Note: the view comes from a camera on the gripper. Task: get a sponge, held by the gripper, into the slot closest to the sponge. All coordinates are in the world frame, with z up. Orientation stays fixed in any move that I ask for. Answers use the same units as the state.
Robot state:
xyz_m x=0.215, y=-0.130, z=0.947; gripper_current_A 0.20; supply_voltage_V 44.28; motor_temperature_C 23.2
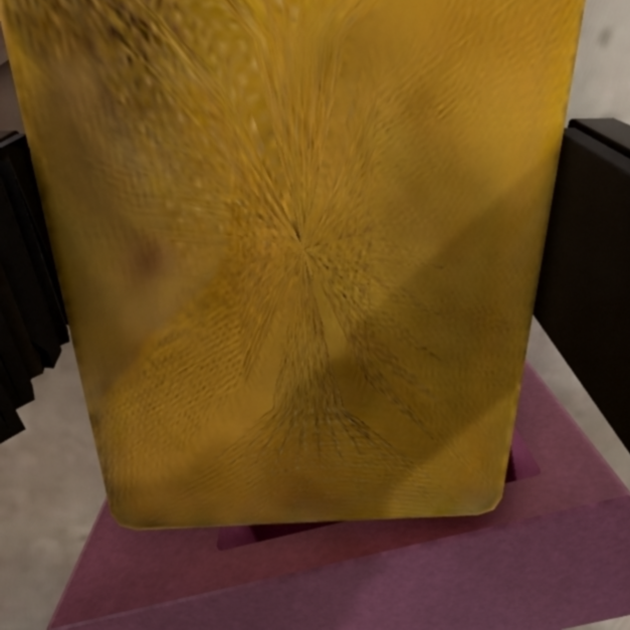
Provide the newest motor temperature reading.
23.2 C

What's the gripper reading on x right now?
0.215

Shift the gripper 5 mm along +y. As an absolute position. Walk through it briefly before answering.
Now at x=0.215, y=-0.130, z=0.947
Move by x=0.000, y=0.005, z=0.000
x: 0.215 + 0.000 = 0.215
y: -0.130 + 0.005 = -0.125
z: 0.947 + 0.000 = 0.947
Answer: x=0.215, y=-0.125, z=0.947
